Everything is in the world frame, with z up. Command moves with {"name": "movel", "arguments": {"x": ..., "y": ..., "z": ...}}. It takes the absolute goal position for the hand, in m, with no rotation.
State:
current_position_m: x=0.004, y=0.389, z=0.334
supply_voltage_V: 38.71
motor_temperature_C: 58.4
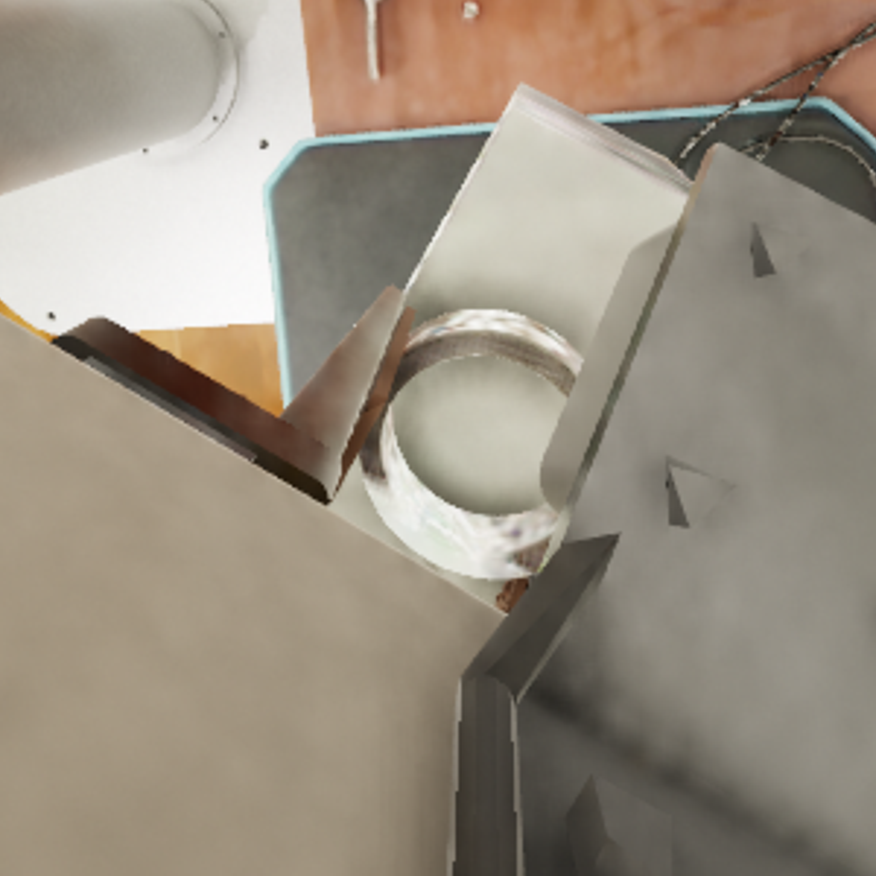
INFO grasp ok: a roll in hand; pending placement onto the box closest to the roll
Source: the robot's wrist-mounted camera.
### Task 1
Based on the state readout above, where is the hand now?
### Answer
x=0.004, y=0.389, z=0.334
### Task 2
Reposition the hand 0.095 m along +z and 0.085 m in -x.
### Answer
{"name": "movel", "arguments": {"x": -0.081, "y": 0.389, "z": 0.429}}
